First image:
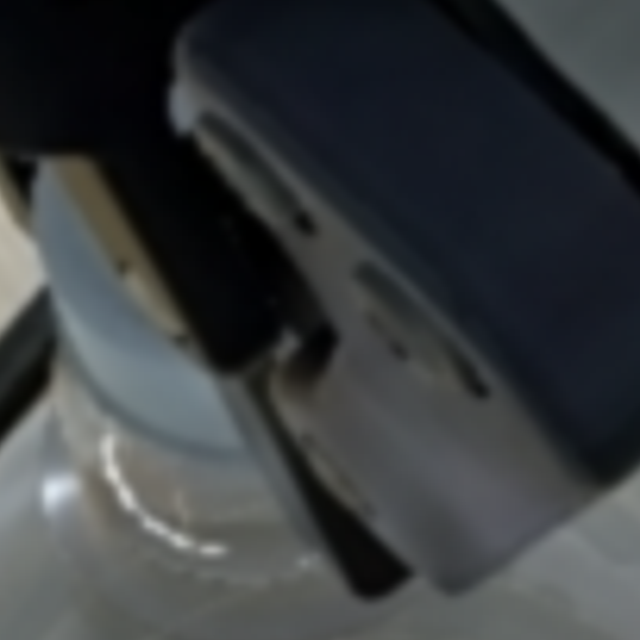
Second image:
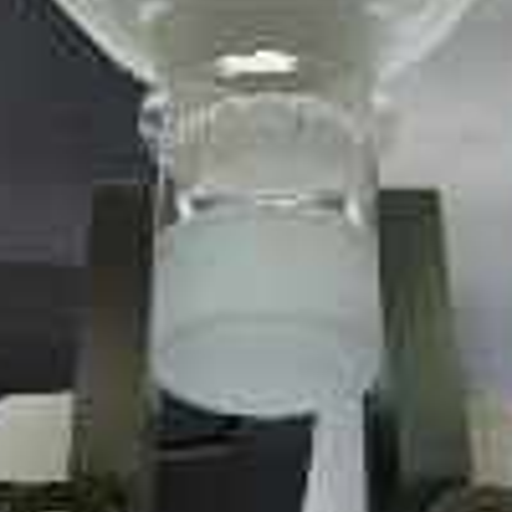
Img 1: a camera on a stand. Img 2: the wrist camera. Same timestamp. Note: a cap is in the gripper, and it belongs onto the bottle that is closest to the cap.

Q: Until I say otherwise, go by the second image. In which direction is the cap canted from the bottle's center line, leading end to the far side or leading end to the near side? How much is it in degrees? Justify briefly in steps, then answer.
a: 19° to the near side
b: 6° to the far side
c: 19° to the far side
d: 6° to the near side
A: Leading end at (267, 274)
10 mm back along its center line: (267, 350)
If it were straight, that would be at (267, 354)
The difference has a component of 3.6 px to the near side
At about 3.56 px/mm, that's 3.6 / 3.56 = 1.0 mm
Its back end leans asin(1.0 / 10) = 6° that way, so its leading end points to the far side
Answer: b
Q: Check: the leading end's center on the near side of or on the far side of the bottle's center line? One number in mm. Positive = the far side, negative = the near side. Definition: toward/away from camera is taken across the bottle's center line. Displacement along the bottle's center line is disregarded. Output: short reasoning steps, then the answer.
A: The second image: leading end at (267, 274), bottle at (269, 212)
The first image: leading end at (278, 273), bottle at (244, 355)
Let g be the gap along the axis, d the offset away from the second image's camera, and s the offset to the right in the second image
s ≈ -0.3 mm
In the second image it looks 7.1 mm out along the axis: 0.87 g + 0.49 d = 7.1
In the first image it looks 3.2 mm across the axis (right is positive): 0.89 d - 0.46 s = 3.2
Solving: g = 6.2 mm, d = 3.4 mm
Answer: 3.4
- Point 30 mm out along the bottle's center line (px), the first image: (178, 74)
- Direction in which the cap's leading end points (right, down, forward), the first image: [0.26, 0.54, 0.80]
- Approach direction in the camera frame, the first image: [0.18, 0.60, 0.78]
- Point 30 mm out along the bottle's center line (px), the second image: (271, 463)
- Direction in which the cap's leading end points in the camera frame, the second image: [0.00, -0.76, 0.65]
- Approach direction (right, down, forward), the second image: [0.00, -0.82, 0.57]
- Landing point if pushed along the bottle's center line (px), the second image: (267, 226)
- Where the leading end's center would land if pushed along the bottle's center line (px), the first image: (289, 327)
